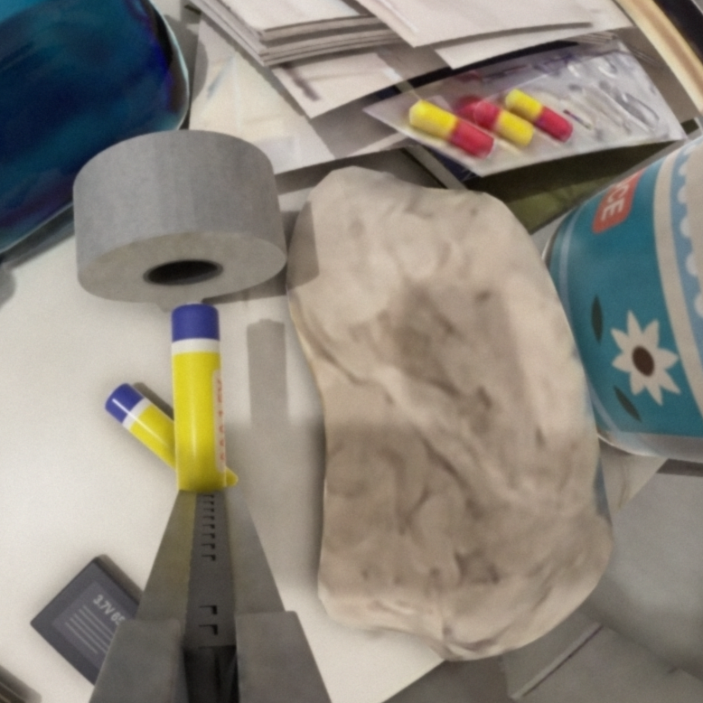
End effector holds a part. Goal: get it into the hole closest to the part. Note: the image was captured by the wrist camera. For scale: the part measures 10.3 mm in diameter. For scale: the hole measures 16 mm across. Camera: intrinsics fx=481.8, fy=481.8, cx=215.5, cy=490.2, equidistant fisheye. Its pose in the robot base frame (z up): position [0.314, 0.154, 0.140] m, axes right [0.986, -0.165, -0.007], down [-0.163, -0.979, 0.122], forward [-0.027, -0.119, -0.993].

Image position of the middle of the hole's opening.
(183, 273)

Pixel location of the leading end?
(194, 303)

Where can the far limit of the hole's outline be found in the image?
(184, 283)

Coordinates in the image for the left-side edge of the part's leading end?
(172, 304)

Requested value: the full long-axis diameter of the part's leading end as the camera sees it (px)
43 px

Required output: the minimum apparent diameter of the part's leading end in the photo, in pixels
12 px

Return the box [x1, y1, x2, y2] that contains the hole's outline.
[147, 260, 218, 284]

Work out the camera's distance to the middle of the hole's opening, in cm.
11.3 cm

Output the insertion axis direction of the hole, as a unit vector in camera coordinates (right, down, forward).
[-0.11, -0.99, -0.12]

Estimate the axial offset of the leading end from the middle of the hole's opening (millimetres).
9 mm

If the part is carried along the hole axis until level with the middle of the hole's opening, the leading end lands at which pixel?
(190, 264)

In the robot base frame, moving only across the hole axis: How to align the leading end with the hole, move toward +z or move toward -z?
-z

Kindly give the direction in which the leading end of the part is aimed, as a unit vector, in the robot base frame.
[0.13, 0.99, -0.01]

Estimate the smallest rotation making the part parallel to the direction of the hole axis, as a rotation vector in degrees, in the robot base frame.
[1, 0, 4]

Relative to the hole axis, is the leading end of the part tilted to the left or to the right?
right

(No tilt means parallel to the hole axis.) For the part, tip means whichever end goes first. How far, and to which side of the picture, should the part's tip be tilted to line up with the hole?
4° to the left

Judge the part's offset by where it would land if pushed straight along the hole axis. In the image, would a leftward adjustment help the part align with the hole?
Yes

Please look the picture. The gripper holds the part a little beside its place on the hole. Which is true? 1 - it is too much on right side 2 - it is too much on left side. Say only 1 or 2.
1

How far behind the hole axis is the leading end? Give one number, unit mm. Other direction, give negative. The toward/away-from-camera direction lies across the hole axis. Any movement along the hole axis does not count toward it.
-5

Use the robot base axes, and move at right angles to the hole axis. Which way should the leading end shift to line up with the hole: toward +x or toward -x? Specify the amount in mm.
-x, 2 mm
